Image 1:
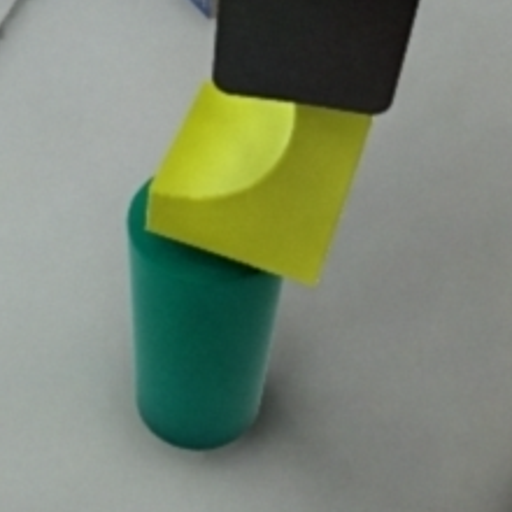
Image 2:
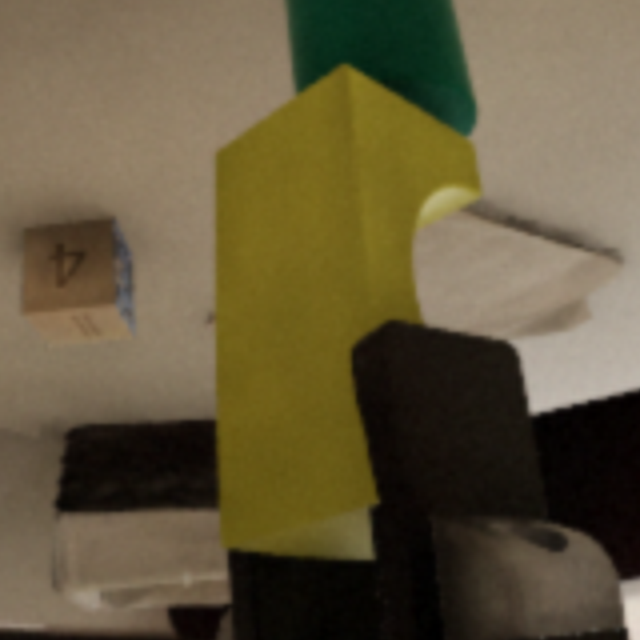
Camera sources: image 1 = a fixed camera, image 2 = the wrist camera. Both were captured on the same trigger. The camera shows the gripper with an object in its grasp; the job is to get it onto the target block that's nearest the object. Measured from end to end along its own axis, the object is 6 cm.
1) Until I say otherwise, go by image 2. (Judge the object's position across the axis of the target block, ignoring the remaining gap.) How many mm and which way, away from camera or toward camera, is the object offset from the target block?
3 mm toward the camera.

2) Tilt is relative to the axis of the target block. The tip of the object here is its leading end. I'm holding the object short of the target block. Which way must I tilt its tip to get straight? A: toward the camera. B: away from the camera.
A

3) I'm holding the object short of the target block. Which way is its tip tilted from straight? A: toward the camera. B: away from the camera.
B

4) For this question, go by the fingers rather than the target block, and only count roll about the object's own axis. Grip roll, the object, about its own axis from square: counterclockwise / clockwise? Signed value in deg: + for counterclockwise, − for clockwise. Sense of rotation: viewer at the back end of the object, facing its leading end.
-12.2

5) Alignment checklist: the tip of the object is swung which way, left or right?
right

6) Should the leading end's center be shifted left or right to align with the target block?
right

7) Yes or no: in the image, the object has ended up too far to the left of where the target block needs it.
Yes
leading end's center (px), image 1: (254, 197)
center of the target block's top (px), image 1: (209, 217)
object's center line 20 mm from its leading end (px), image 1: (272, 110)
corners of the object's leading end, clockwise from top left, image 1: (200, 119), (351, 167), (314, 289), (144, 231)
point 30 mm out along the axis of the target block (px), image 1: (215, 79)
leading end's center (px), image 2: (344, 147)
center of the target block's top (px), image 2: (389, 130)
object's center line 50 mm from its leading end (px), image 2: (371, 461)
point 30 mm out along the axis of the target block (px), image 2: (417, 305)
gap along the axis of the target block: 3 mm
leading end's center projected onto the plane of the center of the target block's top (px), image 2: (342, 128)
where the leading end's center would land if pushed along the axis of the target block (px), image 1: (252, 211)

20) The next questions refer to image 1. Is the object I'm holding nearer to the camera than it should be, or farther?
It's farther than it should be.

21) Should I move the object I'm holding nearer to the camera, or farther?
I should move it nearer.
